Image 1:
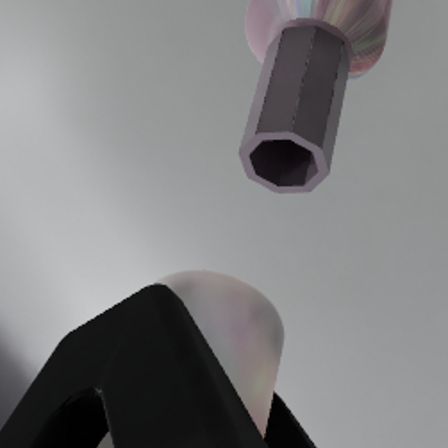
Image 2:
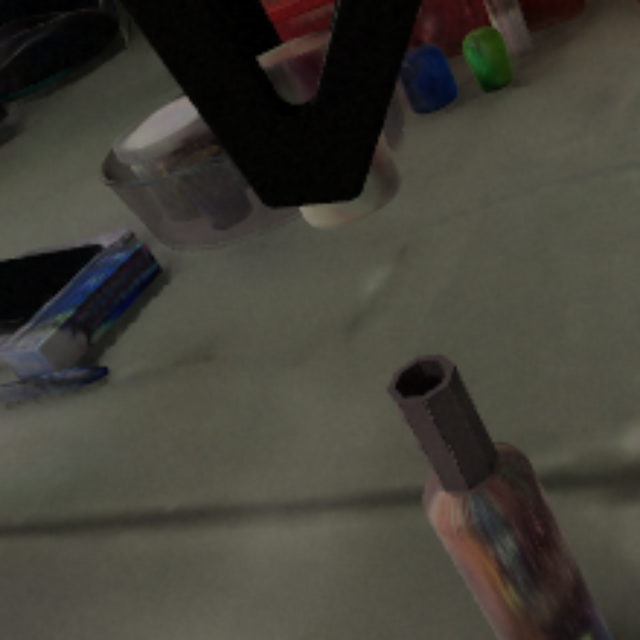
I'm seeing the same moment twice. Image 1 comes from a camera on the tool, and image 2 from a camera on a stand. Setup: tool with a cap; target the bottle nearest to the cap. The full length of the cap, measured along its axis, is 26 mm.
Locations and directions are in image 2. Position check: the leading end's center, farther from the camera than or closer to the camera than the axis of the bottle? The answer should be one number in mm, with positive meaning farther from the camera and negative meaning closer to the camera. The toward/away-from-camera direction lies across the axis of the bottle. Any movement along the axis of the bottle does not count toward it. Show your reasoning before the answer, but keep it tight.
Image 2: leading end at (355, 203), bottle at (420, 378)
Image 1: leading end at (214, 314), bottle at (283, 163)
Let g be the gap along the axis, d the offset away from image 2's camera, and s the offset to the right in image 2
s ≈ 3.7 mm
In image 2 it looks 29.7 mm out along the axis: 0.81 g + 0.58 d - 0.01 s = 29.7
In image 1 it looks 18.5 mm out along the axis: 0.73 g - 0.38 d - 0.56 s = 18.5
Solving: g = 31.8 mm, d = 6.9 mm
So: 6.9
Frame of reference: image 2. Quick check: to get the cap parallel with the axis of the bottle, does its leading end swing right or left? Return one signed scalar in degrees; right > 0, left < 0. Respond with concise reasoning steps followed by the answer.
Leading end at (355, 203)
20 mm back along its center line: (304, 88)
If it were straight, that would be at (299, 92)
The difference has a component of 5.9 px right
At about 6.69 px/mm, that's 5.9 / 6.69 = 0.9 mm
Its rear end leans asin(0.9 / 20) = 3° that way, so its leading end points left
So: 3
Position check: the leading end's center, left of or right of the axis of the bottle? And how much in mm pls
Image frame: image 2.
3.7 mm right
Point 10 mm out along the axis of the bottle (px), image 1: (270, 217)
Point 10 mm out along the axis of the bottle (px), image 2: (398, 335)
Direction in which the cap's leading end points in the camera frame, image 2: [0.35, 0.81, 0.48]
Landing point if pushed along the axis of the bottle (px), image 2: (428, 348)
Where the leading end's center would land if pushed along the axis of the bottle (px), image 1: (264, 122)
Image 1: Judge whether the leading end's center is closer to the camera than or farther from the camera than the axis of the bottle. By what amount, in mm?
6.9 mm closer
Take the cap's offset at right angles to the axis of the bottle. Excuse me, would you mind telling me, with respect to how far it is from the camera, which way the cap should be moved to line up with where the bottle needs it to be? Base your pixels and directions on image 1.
Farther from the camera
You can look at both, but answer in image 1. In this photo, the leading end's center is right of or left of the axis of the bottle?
Left
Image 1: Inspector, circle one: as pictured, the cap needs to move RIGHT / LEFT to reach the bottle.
Right
